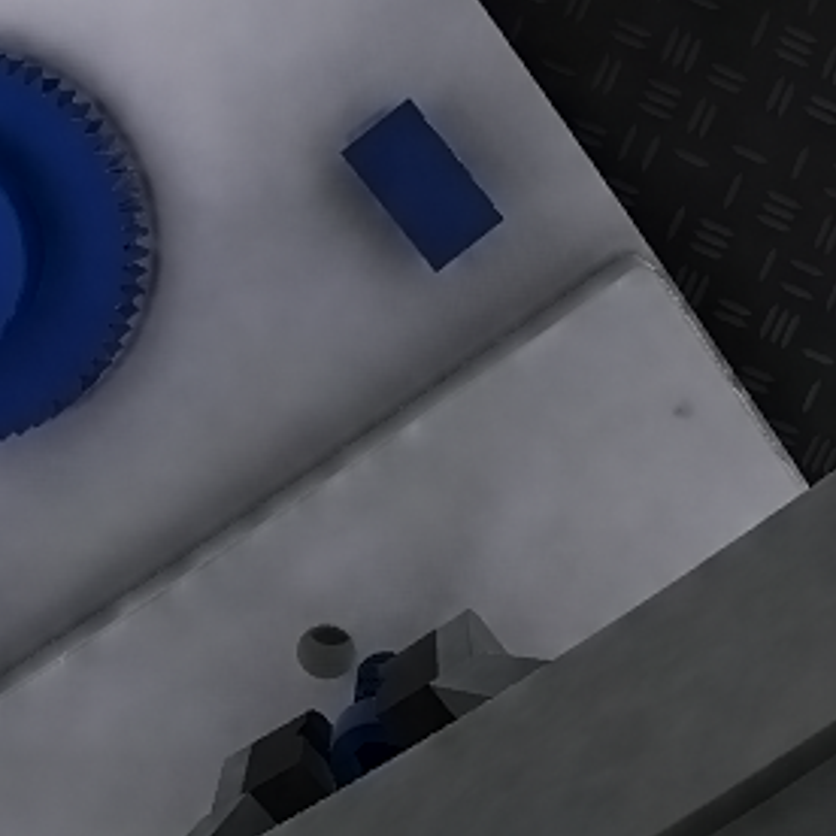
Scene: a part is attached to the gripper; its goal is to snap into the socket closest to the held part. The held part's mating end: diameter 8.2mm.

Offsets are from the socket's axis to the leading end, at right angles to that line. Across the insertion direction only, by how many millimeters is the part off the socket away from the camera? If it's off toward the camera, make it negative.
-2 mm
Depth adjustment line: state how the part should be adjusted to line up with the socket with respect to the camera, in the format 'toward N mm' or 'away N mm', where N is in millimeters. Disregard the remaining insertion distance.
away 2 mm
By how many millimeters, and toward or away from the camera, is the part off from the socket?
2 mm toward the camera.
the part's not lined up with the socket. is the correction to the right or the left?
to the left
